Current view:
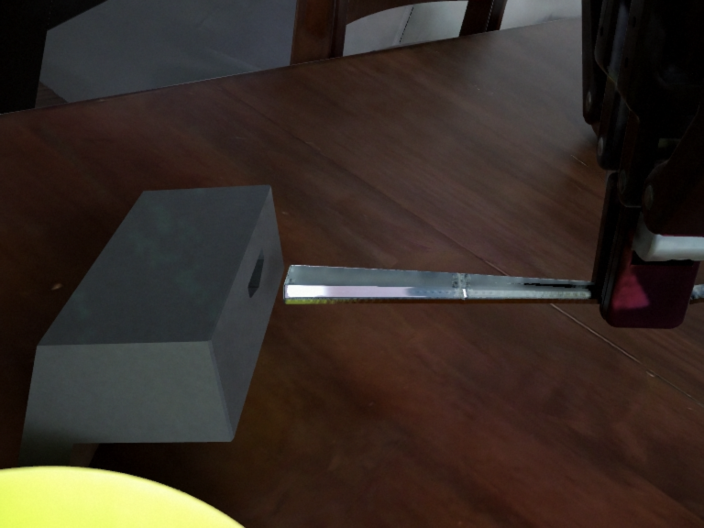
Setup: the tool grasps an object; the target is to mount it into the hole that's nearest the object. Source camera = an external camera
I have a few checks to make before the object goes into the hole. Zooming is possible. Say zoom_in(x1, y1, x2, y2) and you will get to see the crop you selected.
zoom_in(190, 110, 490, 410)
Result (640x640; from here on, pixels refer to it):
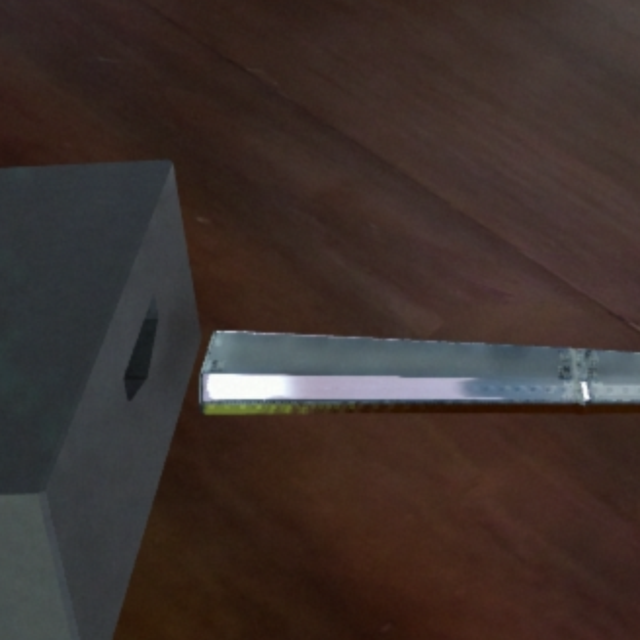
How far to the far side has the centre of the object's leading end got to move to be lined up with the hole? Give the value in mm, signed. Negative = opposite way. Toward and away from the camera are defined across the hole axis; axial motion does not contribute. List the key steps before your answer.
Leading end at (199, 375), hole at (143, 354)
Gap along the axis ≈ 7.8 mm
Pushed straight in, it lands at (142, 377)
Its miss has a component of 1.7 px to the near side
Scale that way ≈ 1.82 px/mm
Offset = 1.7 / 1.82 = 0.9 mm
Answer: 0.9
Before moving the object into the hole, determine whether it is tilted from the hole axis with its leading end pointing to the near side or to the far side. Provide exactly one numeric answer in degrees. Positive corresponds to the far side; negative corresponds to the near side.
-5
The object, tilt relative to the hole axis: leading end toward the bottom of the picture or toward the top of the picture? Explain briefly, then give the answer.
Leading end at (199, 375)
50 mm back along its center line: (578, 380)
If it were straight, that would be at (580, 362)
The difference has a component of 18.5 px toward the bottom of the picture
At about 7.71 px/mm, that's 18.5 / 7.71 = 2.4 mm
Its back end leans asin(2.4 / 50) = 3° that way, so its leading end points toward the top of the picture
Answer: Up
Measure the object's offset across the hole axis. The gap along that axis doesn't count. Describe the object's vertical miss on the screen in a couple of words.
Too far down
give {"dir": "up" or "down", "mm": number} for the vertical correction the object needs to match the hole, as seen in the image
{"dir": "up", "mm": 3.0}
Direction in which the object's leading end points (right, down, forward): [-1.00, -0.01, 0.04]
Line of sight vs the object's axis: 83 degrees
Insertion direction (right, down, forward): [-0.99, 0.04, 0.12]
